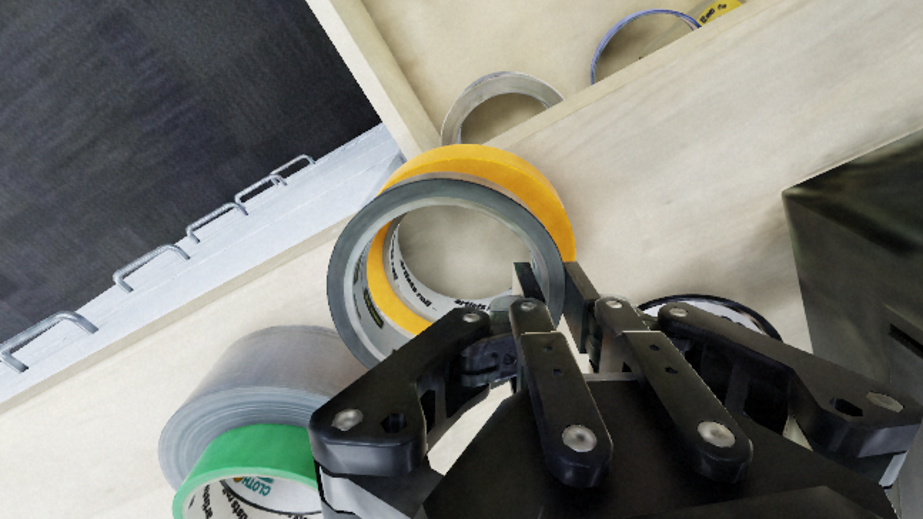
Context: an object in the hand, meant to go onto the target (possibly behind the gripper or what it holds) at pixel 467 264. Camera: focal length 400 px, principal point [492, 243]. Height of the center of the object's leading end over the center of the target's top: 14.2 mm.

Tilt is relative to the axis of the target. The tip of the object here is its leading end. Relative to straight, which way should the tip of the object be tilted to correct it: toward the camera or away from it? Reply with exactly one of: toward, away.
toward
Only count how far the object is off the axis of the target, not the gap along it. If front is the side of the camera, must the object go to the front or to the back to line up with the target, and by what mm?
To the back, 2 mm.
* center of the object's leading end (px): [450, 275]
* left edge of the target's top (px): [356, 254]
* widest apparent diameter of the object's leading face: 209 px
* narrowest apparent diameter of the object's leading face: 194 px
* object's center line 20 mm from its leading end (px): [448, 293]
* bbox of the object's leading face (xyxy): [345, 171, 553, 365]
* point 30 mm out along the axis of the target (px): [465, 299]
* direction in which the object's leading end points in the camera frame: [-0.06, -0.29, 0.95]
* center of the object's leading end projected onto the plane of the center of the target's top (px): [452, 260]
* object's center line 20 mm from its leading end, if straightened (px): [447, 301]
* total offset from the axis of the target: 7 mm
